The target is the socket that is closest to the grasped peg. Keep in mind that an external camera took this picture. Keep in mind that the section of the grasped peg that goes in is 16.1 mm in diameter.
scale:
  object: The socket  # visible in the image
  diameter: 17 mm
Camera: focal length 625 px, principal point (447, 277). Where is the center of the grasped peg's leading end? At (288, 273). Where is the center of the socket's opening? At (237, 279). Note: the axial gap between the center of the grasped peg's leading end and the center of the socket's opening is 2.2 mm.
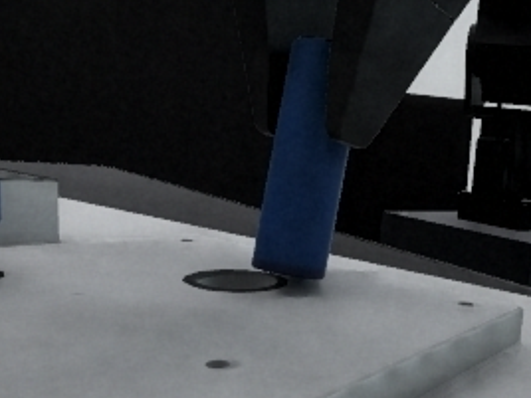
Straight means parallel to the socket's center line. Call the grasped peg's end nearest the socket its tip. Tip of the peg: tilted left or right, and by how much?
Left by 8°
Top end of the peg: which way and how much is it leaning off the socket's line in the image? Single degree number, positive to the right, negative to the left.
8°
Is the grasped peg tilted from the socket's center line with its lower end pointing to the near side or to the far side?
Near side
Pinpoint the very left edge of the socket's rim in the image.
(195, 278)
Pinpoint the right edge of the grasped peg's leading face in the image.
(324, 279)
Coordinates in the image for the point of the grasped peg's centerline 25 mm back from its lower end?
(308, 162)
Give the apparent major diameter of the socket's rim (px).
82
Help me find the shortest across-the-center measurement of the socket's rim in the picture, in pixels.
18
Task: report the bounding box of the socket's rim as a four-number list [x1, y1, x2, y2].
[194, 271, 277, 289]
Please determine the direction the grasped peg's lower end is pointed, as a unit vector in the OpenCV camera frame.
[-0.19, 0.98, 0.03]
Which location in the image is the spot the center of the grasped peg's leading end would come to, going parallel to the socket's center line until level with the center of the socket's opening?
(287, 283)
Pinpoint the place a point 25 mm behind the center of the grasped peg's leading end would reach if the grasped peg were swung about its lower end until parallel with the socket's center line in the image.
(293, 159)
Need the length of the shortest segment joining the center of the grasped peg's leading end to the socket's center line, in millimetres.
10.9
